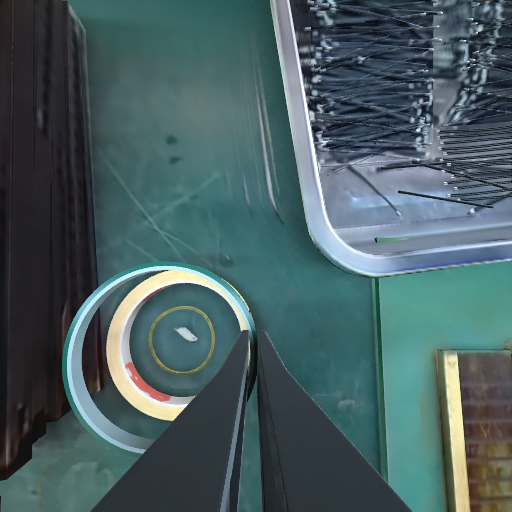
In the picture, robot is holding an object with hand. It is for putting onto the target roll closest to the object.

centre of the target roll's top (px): [182, 341]
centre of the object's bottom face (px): [167, 352]
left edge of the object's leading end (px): [72, 354]
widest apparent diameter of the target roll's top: 156 px
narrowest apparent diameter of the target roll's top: 146 px
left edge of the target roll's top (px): [105, 343]
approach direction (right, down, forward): [-0.07, 0.13, 0.99]
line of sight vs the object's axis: 23°
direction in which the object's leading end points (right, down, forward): [-0.07, 0.08, 0.99]
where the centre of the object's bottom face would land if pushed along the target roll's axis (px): [188, 332]
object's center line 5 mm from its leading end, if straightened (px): [164, 355]

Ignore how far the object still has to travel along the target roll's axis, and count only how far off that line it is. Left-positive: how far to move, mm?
3.4 mm

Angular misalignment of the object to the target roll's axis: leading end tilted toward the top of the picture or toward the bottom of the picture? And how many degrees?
up, 3°

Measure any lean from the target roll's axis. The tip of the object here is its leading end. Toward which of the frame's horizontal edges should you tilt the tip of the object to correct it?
Toward the bottom edge

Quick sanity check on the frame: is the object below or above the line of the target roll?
Above

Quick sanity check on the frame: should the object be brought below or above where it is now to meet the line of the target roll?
Below
